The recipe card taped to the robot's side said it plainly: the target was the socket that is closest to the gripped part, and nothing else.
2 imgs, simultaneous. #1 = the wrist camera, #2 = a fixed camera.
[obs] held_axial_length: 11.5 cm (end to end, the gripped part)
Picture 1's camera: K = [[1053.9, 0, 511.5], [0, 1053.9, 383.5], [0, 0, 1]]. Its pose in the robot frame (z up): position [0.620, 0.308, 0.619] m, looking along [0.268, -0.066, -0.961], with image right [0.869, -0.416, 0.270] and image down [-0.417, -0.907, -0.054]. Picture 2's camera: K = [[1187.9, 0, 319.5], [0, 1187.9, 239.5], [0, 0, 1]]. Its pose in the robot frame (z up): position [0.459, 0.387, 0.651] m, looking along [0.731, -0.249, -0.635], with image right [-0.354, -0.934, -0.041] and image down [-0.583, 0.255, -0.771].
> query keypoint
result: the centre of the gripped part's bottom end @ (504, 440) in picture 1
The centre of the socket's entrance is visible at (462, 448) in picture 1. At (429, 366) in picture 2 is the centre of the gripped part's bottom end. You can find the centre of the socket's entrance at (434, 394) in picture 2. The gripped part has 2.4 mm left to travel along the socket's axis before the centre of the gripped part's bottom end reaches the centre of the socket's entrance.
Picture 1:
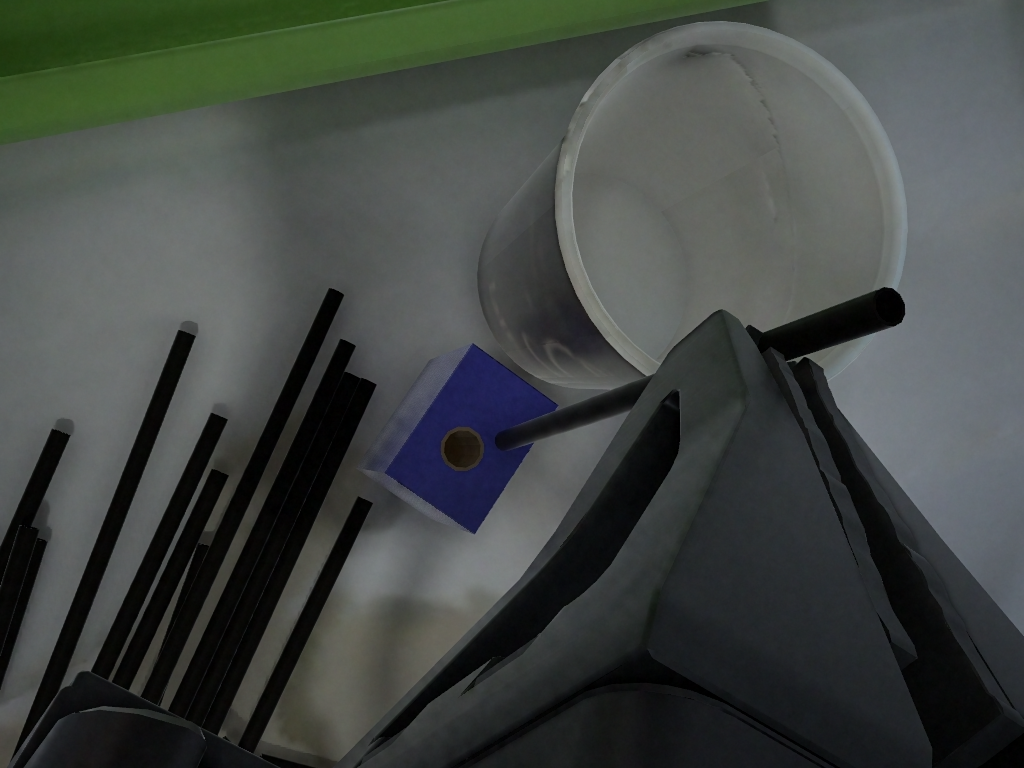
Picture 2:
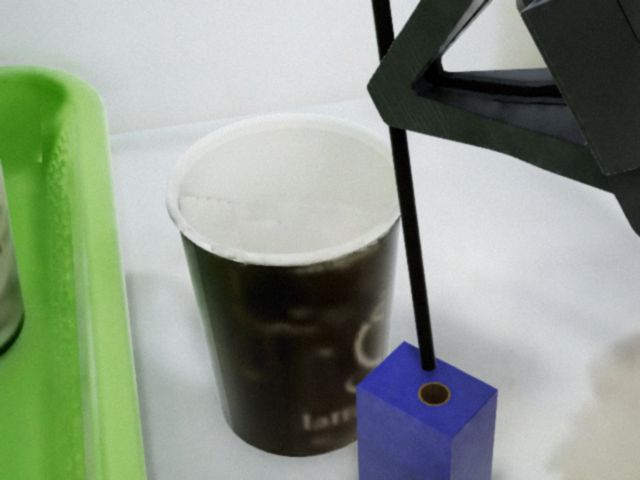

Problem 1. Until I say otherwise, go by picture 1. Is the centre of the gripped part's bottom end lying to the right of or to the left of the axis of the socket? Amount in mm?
Right, 8.3 mm
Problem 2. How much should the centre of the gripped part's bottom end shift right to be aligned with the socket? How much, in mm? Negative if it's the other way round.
-8.3
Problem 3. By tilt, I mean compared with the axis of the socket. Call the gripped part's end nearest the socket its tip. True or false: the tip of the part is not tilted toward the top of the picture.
True
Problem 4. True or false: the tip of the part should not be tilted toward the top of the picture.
False
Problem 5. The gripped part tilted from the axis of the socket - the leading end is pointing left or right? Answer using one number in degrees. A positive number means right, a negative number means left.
-5
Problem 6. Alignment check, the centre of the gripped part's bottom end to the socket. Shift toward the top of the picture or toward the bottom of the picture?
Down
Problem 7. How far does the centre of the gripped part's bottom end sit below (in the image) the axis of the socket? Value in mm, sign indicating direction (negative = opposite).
-1.6
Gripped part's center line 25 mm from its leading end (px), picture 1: (552, 424)
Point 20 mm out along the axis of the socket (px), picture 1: (486, 449)
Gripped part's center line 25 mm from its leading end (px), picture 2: (419, 295)
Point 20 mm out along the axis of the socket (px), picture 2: (435, 342)
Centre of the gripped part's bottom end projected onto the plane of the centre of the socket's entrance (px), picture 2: (428, 372)
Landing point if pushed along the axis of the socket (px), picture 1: (501, 440)
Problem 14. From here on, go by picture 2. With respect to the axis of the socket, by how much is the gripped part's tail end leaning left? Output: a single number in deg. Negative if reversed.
7
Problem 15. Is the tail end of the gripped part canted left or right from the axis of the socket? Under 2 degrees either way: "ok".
Left
